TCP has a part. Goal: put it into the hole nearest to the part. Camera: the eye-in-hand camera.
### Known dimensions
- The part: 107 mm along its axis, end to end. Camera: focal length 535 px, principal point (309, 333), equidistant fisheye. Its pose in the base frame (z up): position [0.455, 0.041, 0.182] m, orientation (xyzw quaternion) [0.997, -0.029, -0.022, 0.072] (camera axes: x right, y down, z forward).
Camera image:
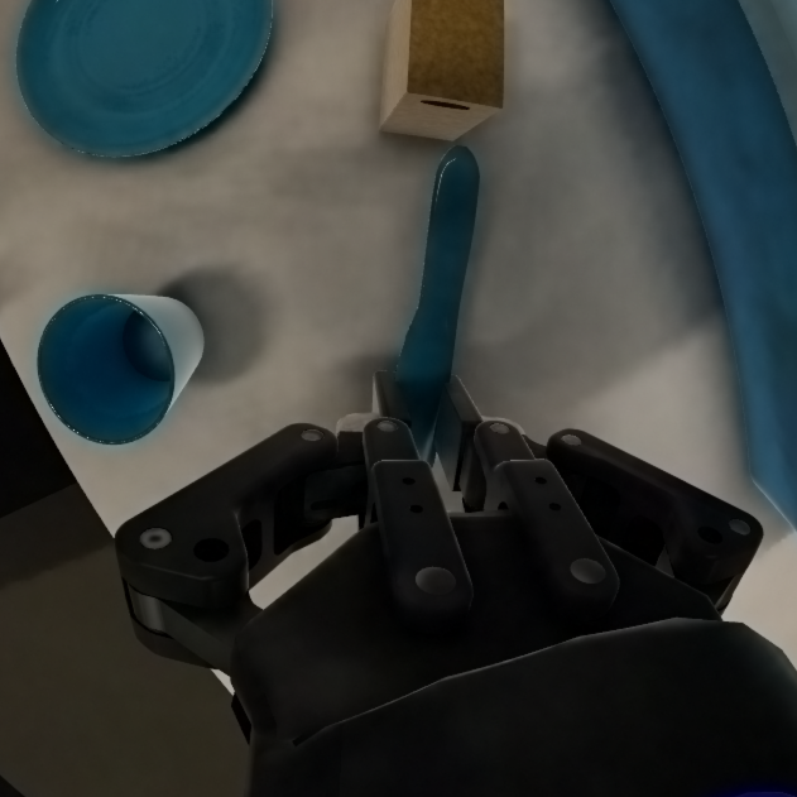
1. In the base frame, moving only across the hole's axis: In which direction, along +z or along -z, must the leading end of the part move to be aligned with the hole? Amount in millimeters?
+z, 3.0 mm
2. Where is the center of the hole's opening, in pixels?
(445, 104)
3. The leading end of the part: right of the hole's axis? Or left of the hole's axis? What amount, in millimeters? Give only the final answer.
Right, 4.9 mm
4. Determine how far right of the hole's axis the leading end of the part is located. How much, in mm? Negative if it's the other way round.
+4.9
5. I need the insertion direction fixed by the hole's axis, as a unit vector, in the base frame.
[0.14, 0.99, 0.00]
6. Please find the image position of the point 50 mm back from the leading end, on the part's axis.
(438, 318)
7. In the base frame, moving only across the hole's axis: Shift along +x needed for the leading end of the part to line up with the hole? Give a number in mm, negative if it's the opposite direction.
-5.6
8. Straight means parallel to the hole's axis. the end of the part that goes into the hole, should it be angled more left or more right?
left
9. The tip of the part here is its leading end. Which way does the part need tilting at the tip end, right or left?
Left
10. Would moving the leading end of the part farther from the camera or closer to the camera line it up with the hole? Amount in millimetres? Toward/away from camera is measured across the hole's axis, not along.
Closer, 4.2 mm
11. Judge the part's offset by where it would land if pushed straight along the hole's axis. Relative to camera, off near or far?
Far
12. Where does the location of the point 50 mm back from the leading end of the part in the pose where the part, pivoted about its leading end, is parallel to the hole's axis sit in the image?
(445, 326)
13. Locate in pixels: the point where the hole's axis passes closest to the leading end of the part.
(443, 140)
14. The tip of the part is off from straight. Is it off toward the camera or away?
toward
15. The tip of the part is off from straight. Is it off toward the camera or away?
toward
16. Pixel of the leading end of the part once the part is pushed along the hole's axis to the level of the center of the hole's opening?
(463, 110)
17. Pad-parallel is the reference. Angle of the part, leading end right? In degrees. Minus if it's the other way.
+3
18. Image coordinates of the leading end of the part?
(461, 145)
